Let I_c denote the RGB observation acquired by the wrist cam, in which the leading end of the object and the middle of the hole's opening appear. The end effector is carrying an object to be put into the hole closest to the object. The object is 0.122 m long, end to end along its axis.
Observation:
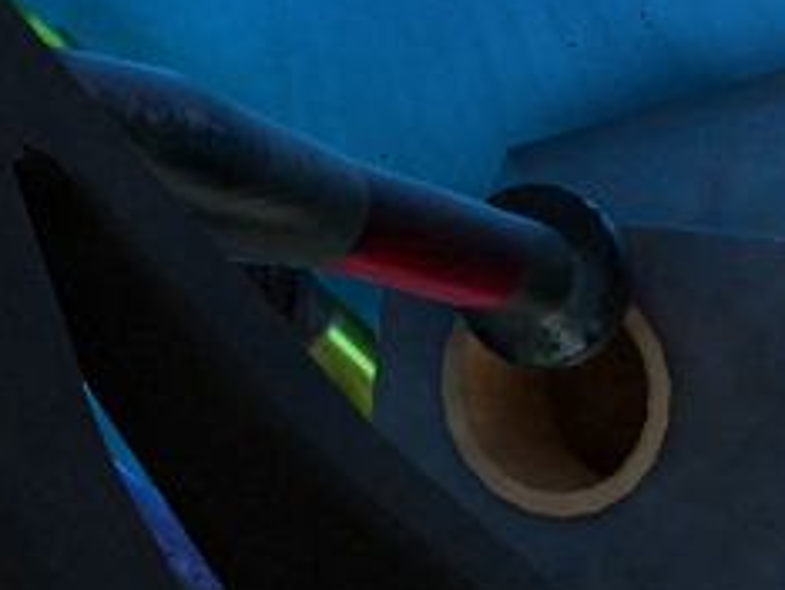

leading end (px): (555, 279)
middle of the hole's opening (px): (552, 386)
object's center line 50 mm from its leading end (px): (253, 192)
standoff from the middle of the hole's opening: 0.0029 m
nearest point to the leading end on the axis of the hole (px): (540, 386)
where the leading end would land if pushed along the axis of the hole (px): (567, 280)
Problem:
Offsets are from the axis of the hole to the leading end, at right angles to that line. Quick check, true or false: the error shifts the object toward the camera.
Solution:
True
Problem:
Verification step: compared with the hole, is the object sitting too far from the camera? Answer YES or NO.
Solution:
NO
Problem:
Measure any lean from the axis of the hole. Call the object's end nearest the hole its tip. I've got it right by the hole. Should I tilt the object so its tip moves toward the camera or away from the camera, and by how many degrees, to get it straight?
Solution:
Tip away from the camera, 3°
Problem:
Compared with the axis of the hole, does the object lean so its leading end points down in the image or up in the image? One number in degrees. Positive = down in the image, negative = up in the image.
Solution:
4
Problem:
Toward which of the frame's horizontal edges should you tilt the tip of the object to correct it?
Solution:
Toward the top edge
